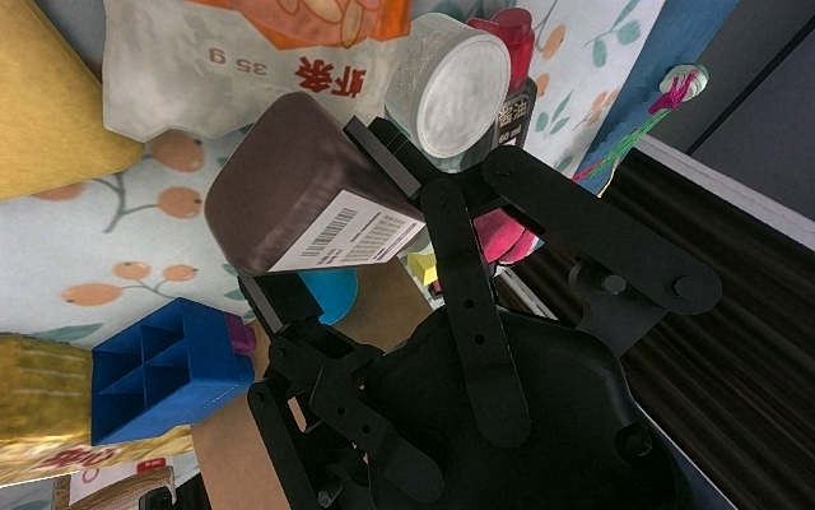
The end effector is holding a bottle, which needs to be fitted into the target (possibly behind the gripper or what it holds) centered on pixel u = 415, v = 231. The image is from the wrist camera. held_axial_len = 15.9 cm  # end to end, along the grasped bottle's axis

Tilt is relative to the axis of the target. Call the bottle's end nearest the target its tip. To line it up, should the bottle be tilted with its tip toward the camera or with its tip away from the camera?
Tilt it 19° with its tip toward the camera.
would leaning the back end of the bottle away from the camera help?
yes
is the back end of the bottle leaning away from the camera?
no
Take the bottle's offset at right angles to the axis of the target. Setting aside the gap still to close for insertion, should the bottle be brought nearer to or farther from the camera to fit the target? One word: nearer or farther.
nearer
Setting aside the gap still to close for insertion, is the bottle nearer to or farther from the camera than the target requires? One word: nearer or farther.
farther
